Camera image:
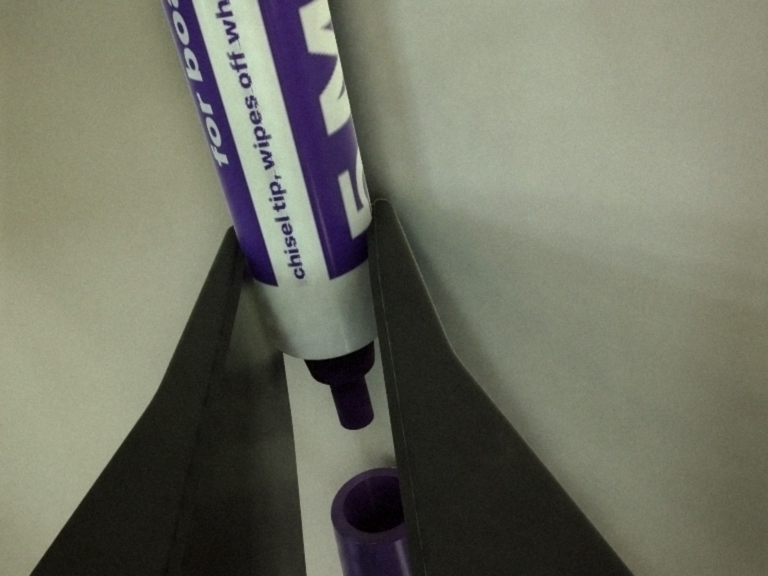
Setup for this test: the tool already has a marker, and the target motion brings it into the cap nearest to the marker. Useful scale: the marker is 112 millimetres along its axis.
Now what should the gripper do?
It's lined up and straight, so push it straight in.
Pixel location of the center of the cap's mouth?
[378, 503]
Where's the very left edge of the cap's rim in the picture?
[343, 513]
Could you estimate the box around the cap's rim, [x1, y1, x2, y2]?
[343, 475, 414, 532]
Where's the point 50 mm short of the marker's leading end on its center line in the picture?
[271, 97]
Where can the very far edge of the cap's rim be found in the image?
[371, 477]
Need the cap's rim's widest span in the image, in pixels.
73 px
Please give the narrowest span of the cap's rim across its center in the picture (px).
55 px
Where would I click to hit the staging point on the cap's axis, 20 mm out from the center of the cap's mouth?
[352, 407]
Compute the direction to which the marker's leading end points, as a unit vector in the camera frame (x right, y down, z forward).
[0.18, 0.82, 0.54]
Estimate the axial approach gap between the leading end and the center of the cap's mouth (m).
0.016 m
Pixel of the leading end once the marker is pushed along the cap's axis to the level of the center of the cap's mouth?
[379, 502]
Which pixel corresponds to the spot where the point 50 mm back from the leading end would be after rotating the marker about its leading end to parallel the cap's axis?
[271, 99]
